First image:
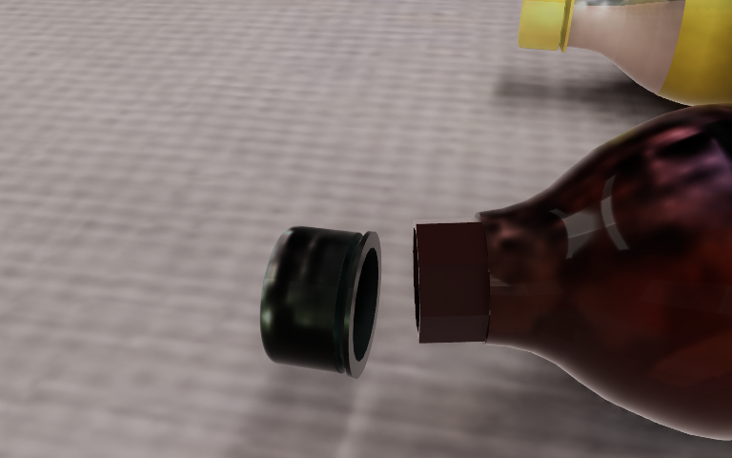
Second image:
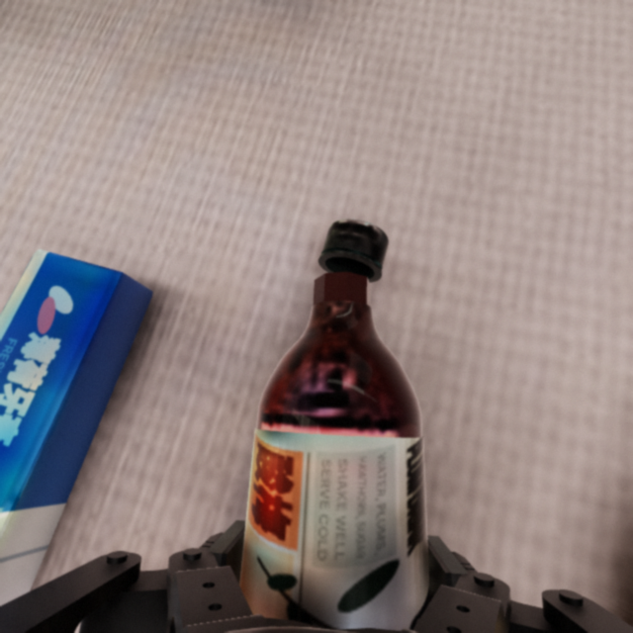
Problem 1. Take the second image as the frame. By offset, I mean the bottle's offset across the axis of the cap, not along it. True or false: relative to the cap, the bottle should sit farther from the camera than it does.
True
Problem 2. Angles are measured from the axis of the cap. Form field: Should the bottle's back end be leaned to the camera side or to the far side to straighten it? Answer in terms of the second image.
The back end should be leaned 1.5° to the far side.
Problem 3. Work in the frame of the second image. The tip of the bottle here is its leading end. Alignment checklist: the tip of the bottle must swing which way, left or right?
right
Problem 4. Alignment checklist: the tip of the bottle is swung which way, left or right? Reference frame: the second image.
left
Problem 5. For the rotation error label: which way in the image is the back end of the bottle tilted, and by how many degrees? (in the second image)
Right, 12.8°
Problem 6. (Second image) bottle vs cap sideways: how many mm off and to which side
1.4 mm, left
